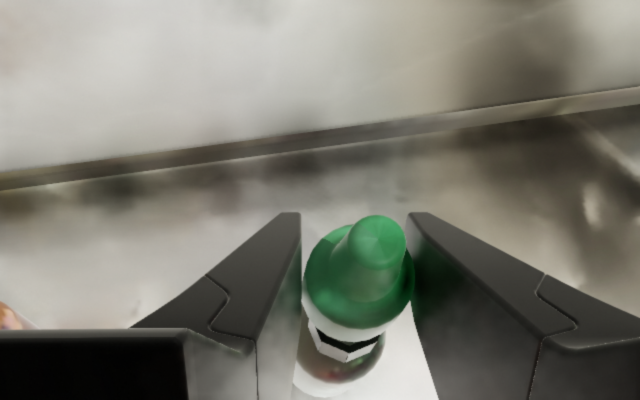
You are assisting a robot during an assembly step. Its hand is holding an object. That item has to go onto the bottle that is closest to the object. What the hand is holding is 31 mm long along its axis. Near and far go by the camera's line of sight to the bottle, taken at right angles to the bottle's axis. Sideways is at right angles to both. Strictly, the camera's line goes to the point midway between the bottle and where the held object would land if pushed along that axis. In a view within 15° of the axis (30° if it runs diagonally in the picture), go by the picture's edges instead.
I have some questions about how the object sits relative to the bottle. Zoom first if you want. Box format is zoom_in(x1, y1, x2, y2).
zoom_in(240, 190, 450, 400)
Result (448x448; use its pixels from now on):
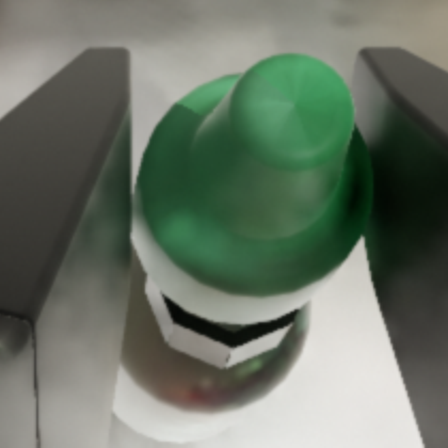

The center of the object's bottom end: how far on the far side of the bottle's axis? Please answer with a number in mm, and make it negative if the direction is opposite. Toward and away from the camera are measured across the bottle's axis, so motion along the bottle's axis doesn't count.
2.6

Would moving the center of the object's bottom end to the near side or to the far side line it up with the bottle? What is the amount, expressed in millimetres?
2.6 mm to the near side

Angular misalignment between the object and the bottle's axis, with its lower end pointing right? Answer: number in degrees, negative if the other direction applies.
1

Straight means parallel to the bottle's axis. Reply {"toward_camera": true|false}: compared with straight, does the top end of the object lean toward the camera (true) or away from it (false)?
{"toward_camera": true}

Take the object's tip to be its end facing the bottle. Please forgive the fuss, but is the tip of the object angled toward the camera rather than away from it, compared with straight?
No

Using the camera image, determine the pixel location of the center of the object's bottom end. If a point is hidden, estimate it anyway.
(238, 217)

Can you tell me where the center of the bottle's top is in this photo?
(230, 263)

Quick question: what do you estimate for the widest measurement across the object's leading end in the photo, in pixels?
217

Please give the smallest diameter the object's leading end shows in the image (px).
211

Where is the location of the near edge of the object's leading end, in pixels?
(200, 321)

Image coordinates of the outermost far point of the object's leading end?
(274, 121)

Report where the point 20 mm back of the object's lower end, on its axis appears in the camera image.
(259, 148)

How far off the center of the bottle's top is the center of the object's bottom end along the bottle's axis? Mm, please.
6.3 mm

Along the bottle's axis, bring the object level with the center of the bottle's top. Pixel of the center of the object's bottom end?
(232, 236)

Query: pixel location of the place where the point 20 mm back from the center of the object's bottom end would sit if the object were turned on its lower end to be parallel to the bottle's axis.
(265, 143)
